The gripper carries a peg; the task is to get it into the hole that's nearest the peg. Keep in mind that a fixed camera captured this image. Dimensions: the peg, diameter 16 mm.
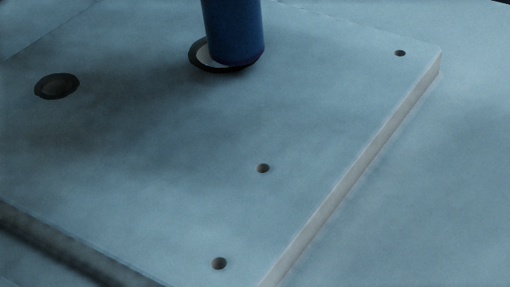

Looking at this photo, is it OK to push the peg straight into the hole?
No. Tilt the peg's upper end 2° to the right and 3° away from the viewer, pivoting on its lower end. Move the peg 3.6 mm to the left and 6.0 mm away from the viewer. Then guide it straight in.

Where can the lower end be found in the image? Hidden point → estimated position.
(237, 49)

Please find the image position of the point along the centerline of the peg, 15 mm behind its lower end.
(231, 4)

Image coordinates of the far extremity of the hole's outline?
(223, 35)

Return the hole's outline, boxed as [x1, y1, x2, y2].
[195, 36, 253, 67]

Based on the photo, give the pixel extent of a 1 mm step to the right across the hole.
3.4

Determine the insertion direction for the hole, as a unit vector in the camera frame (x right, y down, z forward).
[0.05, 0.76, 0.65]

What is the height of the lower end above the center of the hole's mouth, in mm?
4.0 mm

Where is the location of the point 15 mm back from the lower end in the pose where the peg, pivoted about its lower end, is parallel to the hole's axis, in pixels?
(233, 2)

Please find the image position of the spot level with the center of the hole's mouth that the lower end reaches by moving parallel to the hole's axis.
(238, 61)

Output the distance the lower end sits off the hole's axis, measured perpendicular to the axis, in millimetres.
7.0 mm
